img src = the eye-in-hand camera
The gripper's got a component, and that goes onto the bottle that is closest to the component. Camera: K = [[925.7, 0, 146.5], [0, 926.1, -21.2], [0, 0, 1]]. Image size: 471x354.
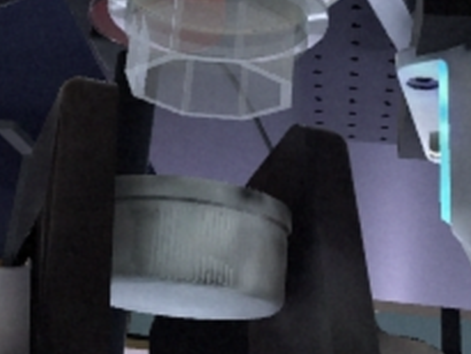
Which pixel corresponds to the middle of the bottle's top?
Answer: (209, 89)
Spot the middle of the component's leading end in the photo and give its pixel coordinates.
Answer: (182, 206)
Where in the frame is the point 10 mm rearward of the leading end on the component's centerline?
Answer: (176, 283)
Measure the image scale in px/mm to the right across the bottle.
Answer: 7.5
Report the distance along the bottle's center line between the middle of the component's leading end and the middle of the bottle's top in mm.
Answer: 14 mm
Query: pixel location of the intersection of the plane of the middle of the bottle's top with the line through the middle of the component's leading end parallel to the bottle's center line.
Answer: (193, 104)
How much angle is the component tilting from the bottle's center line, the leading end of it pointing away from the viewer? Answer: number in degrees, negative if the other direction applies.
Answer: 0
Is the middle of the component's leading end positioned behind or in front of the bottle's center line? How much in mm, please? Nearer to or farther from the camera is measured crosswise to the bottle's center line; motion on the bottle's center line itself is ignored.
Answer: behind, 6 mm
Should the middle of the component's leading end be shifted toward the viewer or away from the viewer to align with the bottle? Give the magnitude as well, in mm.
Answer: toward, 6 mm
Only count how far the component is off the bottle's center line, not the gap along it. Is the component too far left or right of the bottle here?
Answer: left
